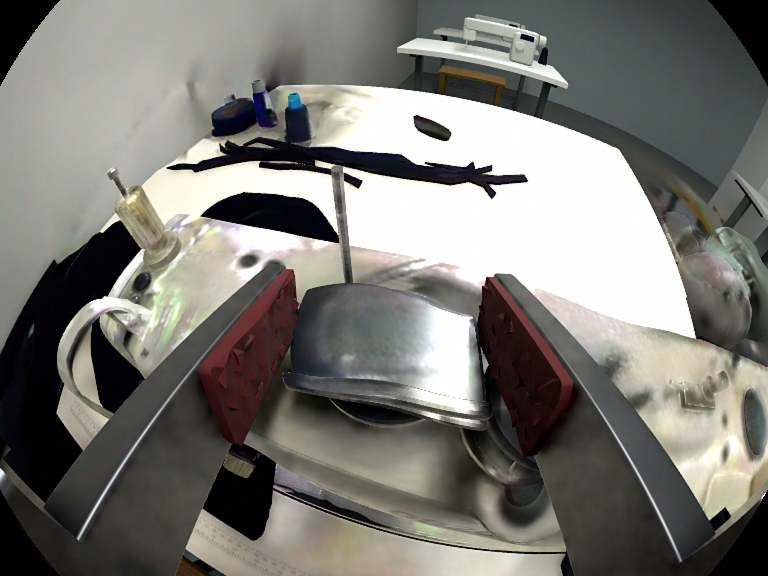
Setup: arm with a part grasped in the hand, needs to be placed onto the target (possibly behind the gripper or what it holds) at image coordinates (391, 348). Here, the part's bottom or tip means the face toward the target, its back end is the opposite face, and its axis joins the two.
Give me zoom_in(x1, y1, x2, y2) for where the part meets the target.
zoom_in(260, 220, 530, 490)
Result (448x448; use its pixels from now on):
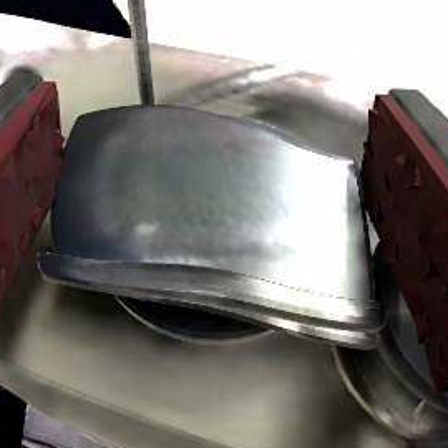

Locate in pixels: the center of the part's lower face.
(216, 212)

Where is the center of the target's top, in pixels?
(217, 213)

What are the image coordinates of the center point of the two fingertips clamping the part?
(213, 138)

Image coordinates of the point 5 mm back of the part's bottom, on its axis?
(217, 198)

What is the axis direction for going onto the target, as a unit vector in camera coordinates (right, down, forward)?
[0.00, 0.57, 0.82]

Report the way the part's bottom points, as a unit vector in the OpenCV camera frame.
[-0.01, 0.56, 0.83]

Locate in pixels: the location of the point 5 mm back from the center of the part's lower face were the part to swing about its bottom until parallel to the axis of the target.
(217, 198)

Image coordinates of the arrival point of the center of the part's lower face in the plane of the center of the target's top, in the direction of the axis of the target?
(215, 224)

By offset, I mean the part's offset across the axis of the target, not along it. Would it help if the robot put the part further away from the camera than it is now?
Yes

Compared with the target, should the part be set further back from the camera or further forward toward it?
Further back

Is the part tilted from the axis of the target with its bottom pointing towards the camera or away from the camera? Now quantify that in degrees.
1° away

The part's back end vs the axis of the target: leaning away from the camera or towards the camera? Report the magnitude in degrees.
1° towards

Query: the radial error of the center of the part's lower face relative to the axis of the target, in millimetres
1.8
